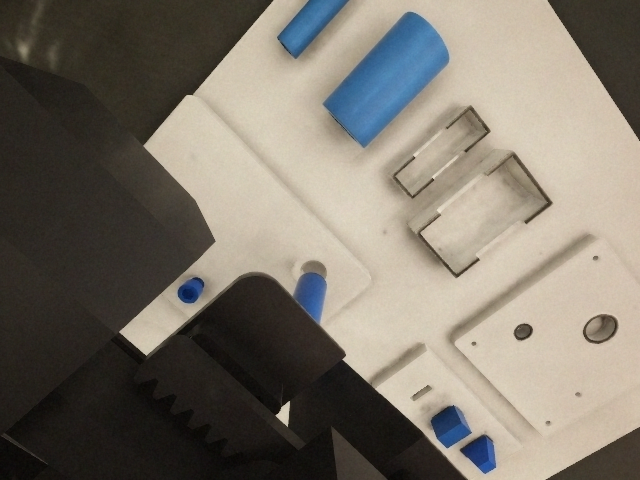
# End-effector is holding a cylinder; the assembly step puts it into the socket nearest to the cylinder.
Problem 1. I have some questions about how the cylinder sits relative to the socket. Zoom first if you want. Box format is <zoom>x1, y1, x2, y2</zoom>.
<zoom>270, 220, 370, 320</zoom>
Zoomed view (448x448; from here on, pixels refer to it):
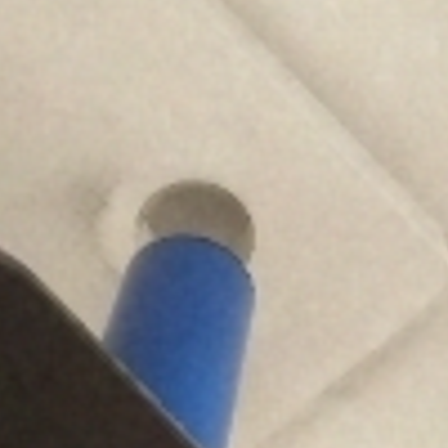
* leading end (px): [188, 292]
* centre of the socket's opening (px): [192, 238]
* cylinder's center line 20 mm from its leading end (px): [162, 390]
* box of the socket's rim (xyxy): [132, 181, 253, 292]
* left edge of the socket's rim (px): [132, 231]
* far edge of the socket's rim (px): [186, 293]
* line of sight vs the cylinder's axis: 32 degrees
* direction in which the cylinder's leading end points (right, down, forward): [0.12, -0.40, 0.91]
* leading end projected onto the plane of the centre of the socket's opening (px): [199, 196]
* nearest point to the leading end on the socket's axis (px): [181, 339]
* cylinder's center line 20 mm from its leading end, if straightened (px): [179, 373]
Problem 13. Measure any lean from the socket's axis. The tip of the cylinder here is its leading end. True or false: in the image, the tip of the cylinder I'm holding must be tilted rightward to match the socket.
False
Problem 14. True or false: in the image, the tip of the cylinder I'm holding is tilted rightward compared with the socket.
True
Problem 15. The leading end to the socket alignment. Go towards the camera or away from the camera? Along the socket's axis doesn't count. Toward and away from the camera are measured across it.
away
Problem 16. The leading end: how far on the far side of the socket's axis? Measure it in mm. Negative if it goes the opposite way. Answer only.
-6
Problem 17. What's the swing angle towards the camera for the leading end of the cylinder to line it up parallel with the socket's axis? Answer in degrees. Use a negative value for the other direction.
-7
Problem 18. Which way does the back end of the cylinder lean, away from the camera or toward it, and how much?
Away from the camera, 7 degrees.
